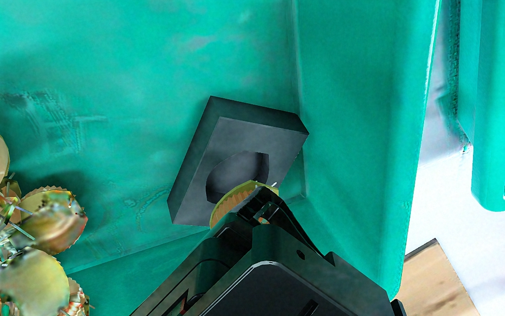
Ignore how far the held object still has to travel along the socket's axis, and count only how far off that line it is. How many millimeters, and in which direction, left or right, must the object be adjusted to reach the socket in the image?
2 mm, right
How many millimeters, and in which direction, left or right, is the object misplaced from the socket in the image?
2 mm, left
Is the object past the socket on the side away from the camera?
No
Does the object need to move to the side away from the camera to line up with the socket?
Yes
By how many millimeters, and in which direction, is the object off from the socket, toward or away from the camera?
5 mm toward the camera
